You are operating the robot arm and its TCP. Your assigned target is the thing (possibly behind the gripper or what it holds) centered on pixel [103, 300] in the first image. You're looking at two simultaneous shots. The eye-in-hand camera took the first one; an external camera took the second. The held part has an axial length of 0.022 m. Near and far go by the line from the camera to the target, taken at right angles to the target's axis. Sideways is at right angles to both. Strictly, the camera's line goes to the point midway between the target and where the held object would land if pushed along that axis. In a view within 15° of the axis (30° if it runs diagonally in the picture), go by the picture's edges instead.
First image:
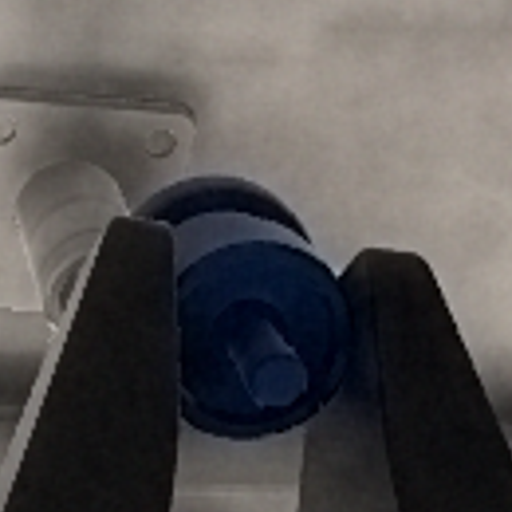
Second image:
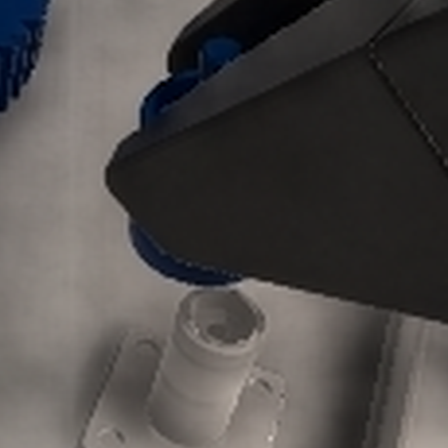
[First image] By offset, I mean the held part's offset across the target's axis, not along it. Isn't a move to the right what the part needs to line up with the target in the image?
No

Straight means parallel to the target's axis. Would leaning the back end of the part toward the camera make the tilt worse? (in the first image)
Yes

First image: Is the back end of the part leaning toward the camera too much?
Yes

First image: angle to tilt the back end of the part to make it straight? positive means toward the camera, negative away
-9°
